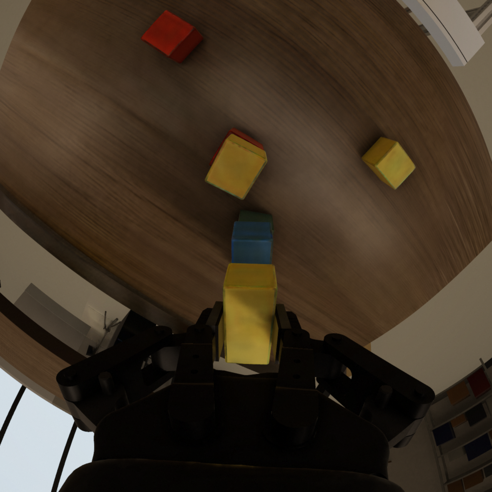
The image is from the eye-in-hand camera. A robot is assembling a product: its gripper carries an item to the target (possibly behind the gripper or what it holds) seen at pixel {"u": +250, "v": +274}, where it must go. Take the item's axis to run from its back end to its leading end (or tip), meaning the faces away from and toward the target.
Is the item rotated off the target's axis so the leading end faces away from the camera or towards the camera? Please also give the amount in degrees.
10.8° away

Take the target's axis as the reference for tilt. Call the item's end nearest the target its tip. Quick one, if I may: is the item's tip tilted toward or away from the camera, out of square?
Away

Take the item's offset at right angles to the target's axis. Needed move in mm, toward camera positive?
4.5 mm

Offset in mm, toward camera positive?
-4.5 mm

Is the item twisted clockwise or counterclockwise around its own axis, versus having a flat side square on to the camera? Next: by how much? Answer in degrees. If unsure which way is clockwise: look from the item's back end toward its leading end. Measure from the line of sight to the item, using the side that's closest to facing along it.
0.2° counterclockwise

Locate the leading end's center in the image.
(249, 303)

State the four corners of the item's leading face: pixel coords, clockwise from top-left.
(228, 262), (274, 263), (267, 337), (229, 335)

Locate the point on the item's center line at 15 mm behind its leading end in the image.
(249, 316)

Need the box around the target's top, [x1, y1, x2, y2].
[230, 239, 273, 302]

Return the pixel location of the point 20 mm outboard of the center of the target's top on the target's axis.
(250, 292)

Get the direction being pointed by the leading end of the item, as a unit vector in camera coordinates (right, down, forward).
[0.04, -0.36, 0.93]

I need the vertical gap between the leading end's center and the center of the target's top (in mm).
26.6

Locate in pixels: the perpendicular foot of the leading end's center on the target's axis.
(249, 298)

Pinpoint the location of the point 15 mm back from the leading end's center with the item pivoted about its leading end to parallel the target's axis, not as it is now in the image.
(249, 320)

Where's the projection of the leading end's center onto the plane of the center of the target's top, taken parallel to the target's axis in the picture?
(250, 278)
